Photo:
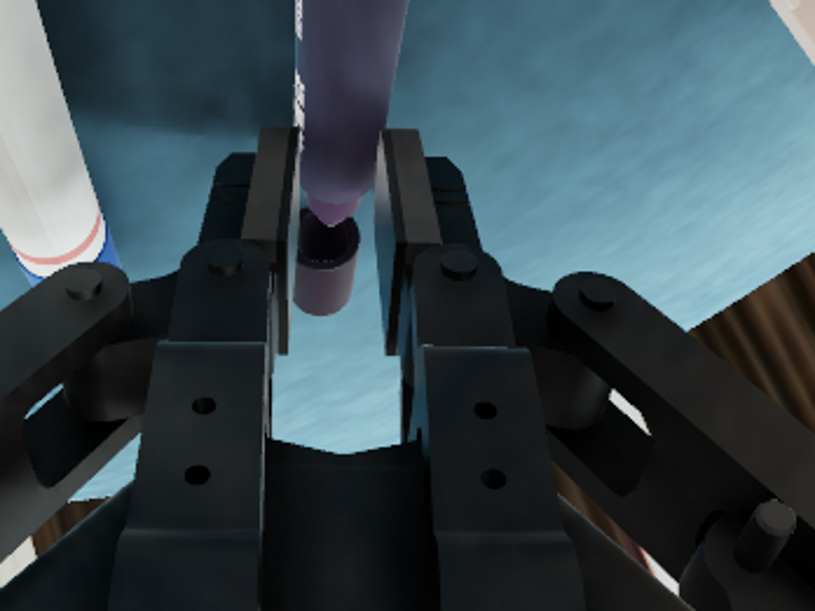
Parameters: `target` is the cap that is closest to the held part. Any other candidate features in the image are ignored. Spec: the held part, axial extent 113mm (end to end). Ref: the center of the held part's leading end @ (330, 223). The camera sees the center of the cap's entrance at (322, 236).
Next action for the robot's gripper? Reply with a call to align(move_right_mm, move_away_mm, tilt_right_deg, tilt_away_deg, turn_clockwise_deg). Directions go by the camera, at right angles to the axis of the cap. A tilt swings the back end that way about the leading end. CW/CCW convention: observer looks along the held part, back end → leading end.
align(-1.6, 0.4, -1, 1, 0)
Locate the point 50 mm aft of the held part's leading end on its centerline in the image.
(342, 98)
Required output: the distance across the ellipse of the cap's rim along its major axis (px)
54 px
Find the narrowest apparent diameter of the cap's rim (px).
48 px
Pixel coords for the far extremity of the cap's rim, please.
(324, 212)
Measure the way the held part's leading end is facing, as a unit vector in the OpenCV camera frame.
[-0.04, 0.45, 0.89]
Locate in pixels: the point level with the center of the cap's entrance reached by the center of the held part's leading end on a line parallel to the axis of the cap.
(329, 238)
